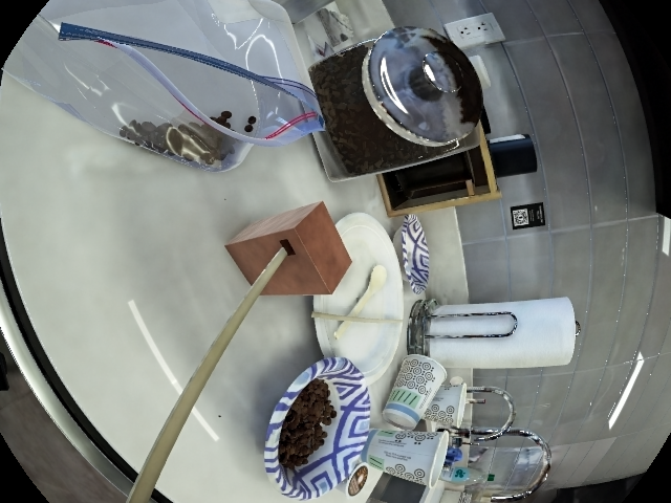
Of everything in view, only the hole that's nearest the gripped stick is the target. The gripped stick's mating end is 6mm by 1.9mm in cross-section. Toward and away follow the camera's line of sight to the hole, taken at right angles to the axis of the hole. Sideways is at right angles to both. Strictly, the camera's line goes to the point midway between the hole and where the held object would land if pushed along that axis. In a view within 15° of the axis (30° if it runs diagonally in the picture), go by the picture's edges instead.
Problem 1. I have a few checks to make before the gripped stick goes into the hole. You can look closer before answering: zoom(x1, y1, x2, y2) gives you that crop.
zoom(210, 180, 320, 290)
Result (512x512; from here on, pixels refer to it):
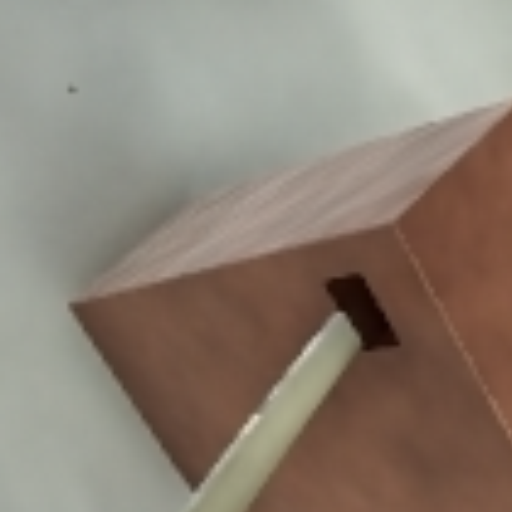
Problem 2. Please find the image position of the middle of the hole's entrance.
(362, 313)
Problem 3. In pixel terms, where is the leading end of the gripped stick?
(347, 329)
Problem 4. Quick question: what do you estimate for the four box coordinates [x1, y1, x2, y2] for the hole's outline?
[322, 272, 402, 351]
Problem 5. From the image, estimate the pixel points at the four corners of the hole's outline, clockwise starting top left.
(322, 281), (361, 272), (402, 345), (363, 351)
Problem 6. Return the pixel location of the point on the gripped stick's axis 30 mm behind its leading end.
(269, 453)
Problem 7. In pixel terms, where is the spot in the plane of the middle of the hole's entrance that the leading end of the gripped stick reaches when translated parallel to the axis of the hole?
(360, 315)
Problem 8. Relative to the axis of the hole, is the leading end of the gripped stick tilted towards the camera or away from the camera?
away
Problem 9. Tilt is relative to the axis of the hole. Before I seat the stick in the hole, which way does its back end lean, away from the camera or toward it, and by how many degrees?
Toward the camera, by 19 degrees.
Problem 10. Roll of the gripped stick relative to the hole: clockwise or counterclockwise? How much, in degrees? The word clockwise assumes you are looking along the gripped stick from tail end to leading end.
Hard to tell from this view: somewhere between 23° clockwise and 18° counterclockwise. I'd look again from closer, or from another side.
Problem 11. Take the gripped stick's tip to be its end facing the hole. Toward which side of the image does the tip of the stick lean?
Left
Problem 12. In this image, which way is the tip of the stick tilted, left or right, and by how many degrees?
Left, 6 degrees
